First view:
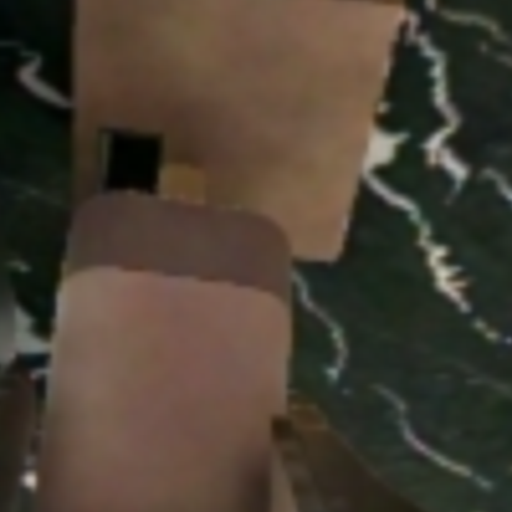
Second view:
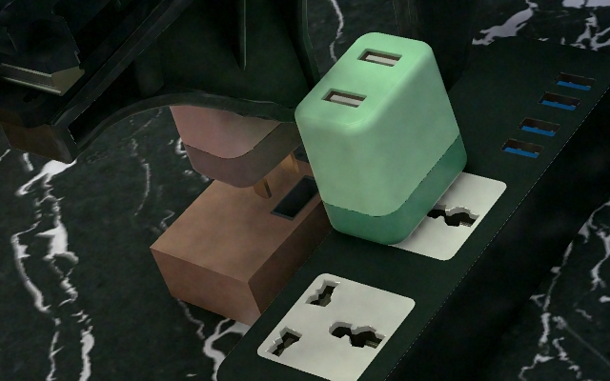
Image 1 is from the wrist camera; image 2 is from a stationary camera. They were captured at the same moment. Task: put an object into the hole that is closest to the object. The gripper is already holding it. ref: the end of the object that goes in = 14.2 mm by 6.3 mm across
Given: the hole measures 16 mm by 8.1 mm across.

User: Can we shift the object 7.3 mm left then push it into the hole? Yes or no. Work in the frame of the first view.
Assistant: No. Turn the object 4° counterclockwise, as seen from its tail end. Then make that move, and guide it straight in.
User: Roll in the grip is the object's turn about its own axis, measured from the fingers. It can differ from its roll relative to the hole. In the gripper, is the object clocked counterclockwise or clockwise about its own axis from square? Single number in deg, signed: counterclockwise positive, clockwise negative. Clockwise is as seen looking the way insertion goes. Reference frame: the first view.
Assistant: -6
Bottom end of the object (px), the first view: [177, 197]
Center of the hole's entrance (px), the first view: [128, 176]
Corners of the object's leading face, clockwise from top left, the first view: [161, 161], [207, 167], [192, 231], [149, 225]
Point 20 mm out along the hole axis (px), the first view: [111, 285]
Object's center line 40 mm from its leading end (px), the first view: [152, 447]
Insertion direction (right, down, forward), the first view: [0.10, -0.79, 0.60]
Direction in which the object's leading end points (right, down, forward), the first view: [0.09, -0.81, 0.58]
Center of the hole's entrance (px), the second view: [298, 197]
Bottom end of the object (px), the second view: [278, 184]
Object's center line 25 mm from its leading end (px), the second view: [255, 120]
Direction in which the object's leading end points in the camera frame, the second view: [0.27, 0.75, 0.60]
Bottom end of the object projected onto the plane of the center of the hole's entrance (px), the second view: [281, 191]
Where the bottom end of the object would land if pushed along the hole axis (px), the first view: [179, 182]
